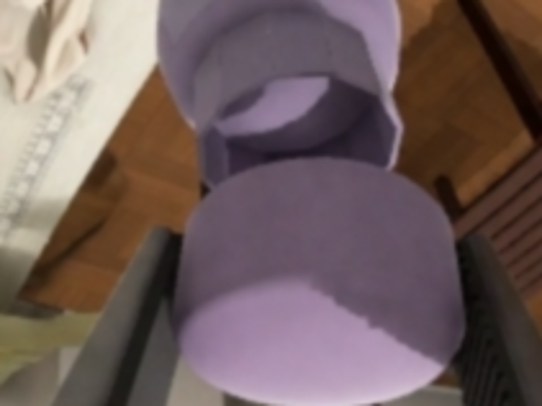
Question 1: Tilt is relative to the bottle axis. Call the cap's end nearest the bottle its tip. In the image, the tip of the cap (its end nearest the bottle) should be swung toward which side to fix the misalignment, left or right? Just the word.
left
